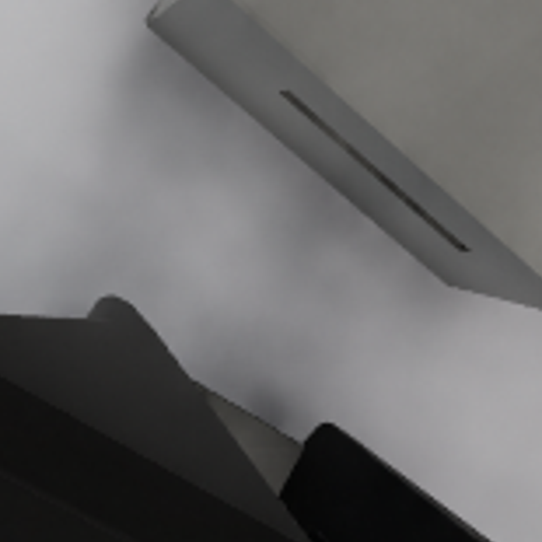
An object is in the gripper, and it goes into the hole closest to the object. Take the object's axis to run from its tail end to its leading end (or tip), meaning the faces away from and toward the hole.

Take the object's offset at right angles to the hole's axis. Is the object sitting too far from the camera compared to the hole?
Yes
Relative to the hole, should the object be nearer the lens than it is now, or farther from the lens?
Nearer
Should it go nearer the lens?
Yes
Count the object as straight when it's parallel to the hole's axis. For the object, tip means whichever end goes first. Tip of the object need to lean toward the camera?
Yes
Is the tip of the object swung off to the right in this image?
No.
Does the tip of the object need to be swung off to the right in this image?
Yes.
